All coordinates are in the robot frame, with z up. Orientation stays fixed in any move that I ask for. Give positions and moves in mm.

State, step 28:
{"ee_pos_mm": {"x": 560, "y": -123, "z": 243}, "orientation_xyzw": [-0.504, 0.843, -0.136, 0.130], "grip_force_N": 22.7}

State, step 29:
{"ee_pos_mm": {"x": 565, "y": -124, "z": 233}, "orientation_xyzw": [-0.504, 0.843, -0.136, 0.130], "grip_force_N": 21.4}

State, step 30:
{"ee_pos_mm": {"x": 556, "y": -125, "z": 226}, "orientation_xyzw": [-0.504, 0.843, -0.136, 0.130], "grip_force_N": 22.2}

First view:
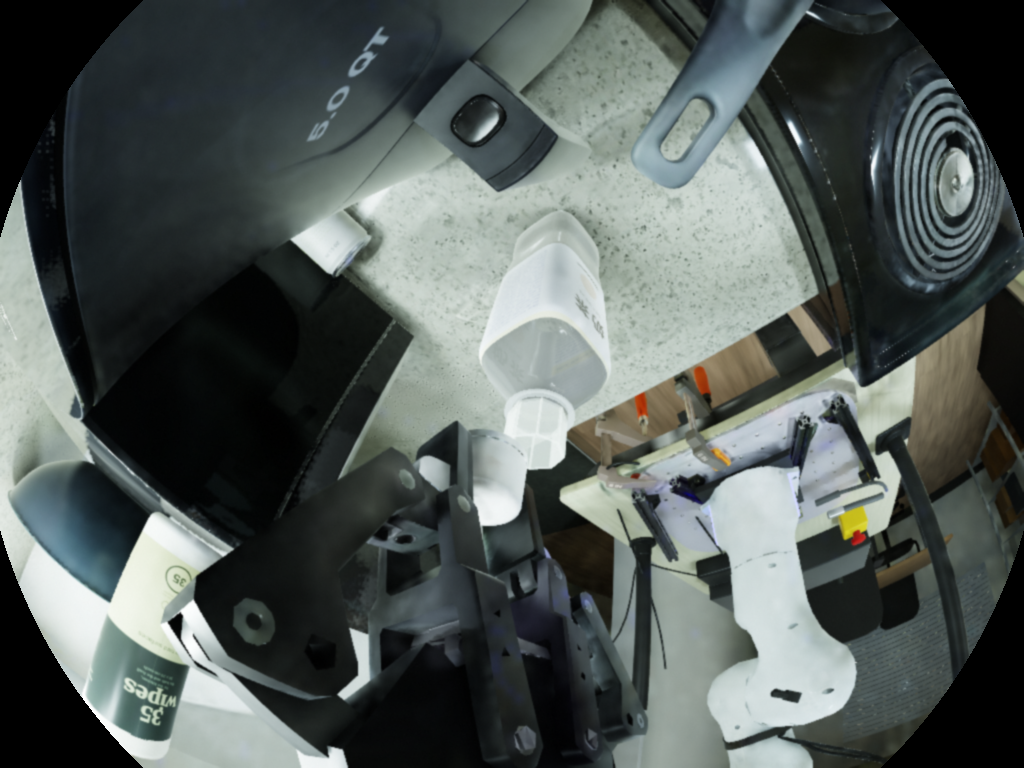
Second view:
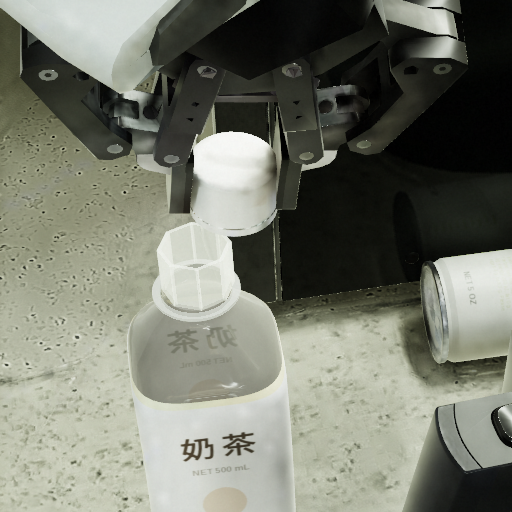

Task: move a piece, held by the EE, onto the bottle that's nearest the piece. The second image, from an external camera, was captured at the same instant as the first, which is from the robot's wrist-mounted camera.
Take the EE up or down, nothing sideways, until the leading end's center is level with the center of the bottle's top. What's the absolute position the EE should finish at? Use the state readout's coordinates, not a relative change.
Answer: {"x": 556, "y": -125, "z": 217}
